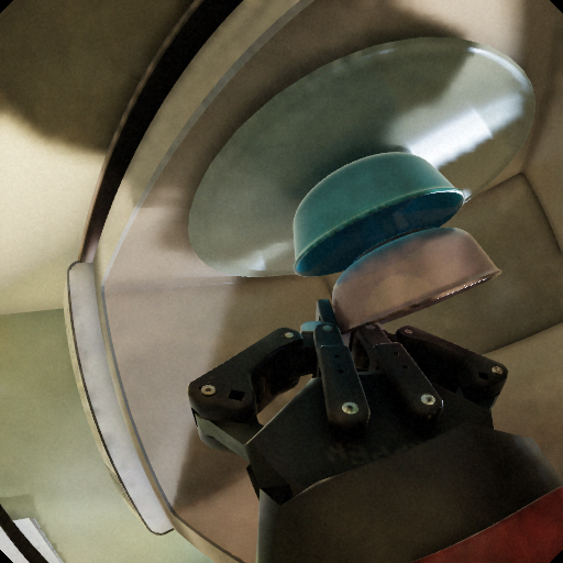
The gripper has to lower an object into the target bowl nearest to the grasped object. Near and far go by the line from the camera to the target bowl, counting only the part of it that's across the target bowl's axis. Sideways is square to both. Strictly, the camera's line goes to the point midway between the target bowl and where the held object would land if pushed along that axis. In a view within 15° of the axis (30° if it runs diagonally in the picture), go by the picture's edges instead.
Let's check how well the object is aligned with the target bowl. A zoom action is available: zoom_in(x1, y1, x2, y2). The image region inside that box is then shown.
zoom_in(210, 70, 540, 400)
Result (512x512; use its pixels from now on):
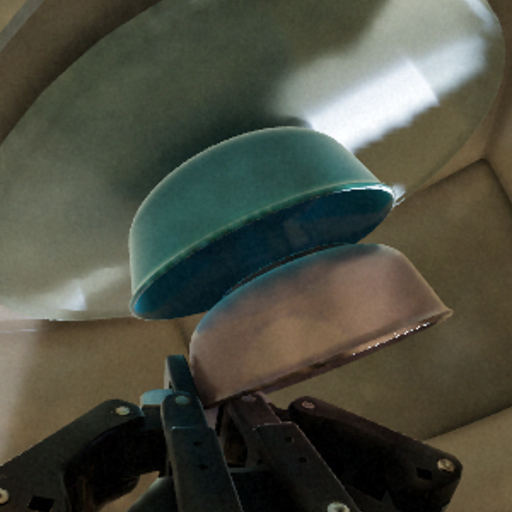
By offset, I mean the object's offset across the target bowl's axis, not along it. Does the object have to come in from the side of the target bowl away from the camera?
Yes
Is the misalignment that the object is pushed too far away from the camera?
Yes
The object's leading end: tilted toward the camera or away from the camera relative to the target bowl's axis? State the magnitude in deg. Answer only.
Away, 5°
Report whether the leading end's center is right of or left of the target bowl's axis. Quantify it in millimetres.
Right, 5.4 mm
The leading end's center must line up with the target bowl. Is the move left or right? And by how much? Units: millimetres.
Left, 5.4 mm
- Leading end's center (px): [288, 280]
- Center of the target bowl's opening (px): [267, 264]
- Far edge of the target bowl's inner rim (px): [278, 284]
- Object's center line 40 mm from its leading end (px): [323, 369]
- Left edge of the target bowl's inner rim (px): [146, 318]
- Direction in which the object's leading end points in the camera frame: [-0.27, -0.92, 0.28]
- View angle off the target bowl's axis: 77°
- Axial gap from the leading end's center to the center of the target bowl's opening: 7.1 mm
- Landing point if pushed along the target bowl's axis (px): [282, 264]
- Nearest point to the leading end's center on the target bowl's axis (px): [274, 280]
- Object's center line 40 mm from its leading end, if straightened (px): [324, 368]
